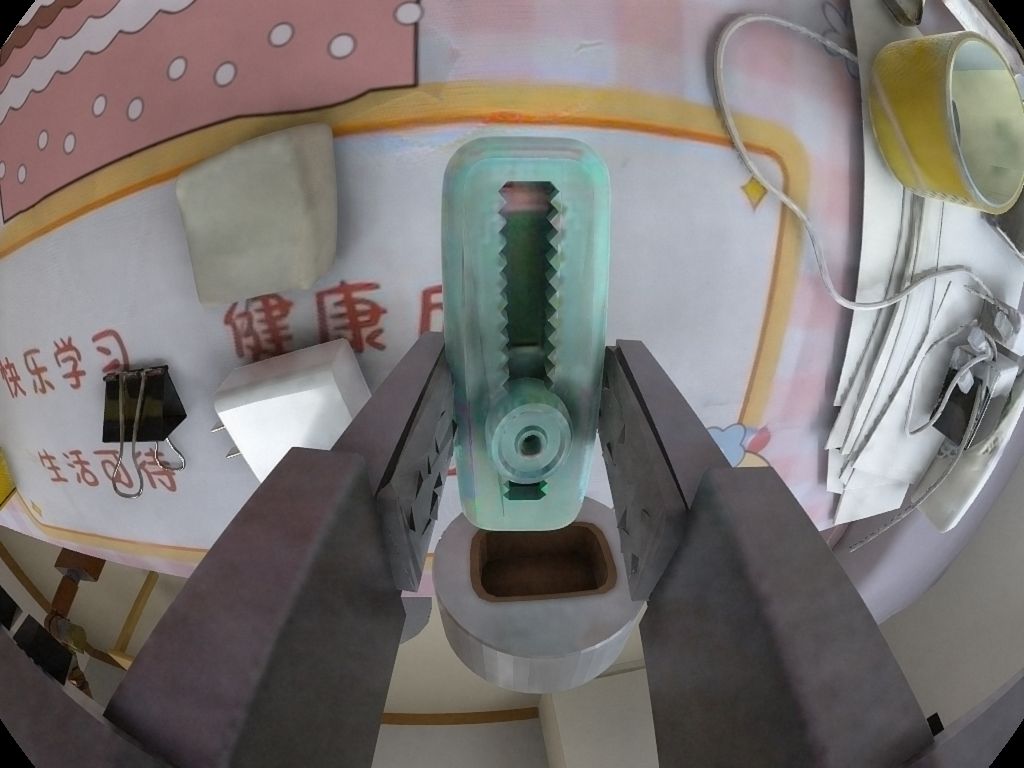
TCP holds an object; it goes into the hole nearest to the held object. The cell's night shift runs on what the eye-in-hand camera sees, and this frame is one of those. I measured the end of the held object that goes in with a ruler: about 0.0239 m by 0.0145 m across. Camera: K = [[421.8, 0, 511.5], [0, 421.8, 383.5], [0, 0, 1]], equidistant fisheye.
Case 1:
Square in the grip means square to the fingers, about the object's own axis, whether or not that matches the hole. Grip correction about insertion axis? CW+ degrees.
+4.6°
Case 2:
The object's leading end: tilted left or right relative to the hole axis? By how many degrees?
right, 0.3 degrees
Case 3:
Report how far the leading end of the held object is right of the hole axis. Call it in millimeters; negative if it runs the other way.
-5.0
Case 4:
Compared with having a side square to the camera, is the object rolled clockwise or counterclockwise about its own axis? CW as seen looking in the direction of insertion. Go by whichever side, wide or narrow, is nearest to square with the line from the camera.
counterclockwise
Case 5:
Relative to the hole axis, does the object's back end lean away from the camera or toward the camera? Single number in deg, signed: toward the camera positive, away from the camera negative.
0.8
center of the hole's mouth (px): x=542, y=559
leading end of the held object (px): x=521, y=515
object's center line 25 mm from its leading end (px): x=523, y=415
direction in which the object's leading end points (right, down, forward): [0.00, 0.88, 0.48]
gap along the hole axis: 14.9 mm
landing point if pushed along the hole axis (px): x=520, y=559
